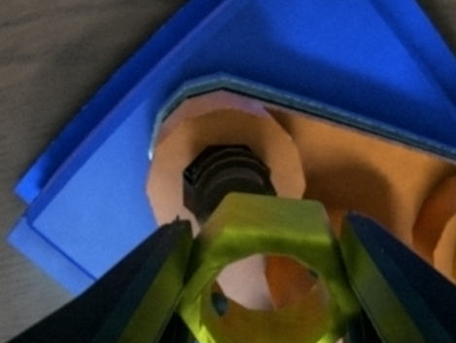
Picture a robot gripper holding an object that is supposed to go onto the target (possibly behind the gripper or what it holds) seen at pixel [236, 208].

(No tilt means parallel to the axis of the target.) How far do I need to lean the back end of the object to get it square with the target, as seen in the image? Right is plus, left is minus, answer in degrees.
8.7°
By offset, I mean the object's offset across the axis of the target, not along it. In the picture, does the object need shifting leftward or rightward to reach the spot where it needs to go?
It needs shifting leftward.
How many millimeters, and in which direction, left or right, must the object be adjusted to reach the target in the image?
2.8 mm, left
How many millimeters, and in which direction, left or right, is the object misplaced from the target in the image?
2.8 mm, right
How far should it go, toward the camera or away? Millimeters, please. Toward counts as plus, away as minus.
+4.7 mm
